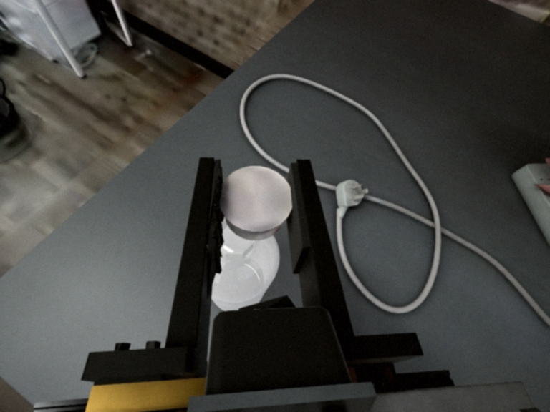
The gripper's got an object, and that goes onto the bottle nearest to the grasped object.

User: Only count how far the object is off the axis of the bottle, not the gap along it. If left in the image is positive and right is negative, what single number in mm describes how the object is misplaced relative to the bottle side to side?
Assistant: -11 mm
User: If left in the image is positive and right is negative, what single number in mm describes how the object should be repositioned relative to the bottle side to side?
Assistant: +11 mm
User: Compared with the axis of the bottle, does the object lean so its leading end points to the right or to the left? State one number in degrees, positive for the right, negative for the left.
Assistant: 0
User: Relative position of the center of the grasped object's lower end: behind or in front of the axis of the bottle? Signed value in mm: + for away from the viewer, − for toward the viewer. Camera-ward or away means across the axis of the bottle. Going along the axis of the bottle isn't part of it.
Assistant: 1
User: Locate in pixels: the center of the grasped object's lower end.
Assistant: (255, 211)
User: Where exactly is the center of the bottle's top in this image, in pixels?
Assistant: (234, 234)
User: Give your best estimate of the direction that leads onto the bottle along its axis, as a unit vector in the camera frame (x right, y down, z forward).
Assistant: [-0.11, 0.43, 0.90]
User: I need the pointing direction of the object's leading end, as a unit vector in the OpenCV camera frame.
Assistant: [-0.11, 0.44, 0.89]
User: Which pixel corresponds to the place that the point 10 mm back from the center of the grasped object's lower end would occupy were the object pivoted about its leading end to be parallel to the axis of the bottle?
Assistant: (255, 203)
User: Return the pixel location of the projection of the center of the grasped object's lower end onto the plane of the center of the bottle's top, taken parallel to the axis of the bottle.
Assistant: (252, 232)
